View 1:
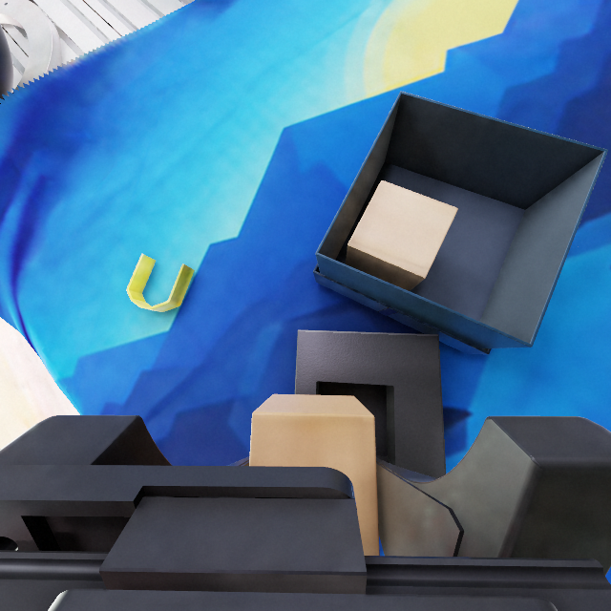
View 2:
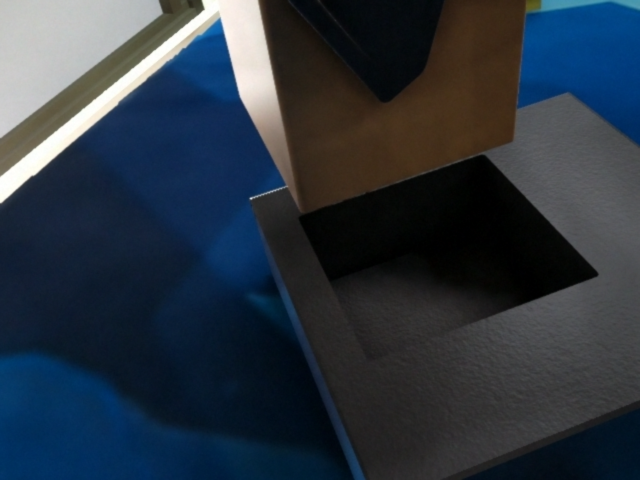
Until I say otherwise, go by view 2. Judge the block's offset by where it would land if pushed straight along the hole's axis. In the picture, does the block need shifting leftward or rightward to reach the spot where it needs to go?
It needs shifting rightward.

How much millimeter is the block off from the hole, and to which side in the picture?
14 mm to the left

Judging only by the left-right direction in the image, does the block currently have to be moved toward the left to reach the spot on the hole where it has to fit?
No

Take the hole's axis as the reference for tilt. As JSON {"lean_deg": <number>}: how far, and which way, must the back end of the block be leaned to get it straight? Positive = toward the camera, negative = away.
{"lean_deg": -4}

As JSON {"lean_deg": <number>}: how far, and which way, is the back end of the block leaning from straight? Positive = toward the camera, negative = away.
{"lean_deg": 4}

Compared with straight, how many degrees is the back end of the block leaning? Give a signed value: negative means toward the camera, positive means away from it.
-4°

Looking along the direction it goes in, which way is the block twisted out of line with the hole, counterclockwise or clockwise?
It's twisted 2° counterclockwise out of line.

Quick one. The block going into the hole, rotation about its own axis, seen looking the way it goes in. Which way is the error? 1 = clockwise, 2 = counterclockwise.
2

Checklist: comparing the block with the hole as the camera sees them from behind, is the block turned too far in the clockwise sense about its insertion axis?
No

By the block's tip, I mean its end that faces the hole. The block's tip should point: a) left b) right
b

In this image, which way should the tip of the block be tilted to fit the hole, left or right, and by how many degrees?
Right, 3 degrees

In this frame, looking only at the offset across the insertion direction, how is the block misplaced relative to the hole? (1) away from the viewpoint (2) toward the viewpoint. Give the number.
1
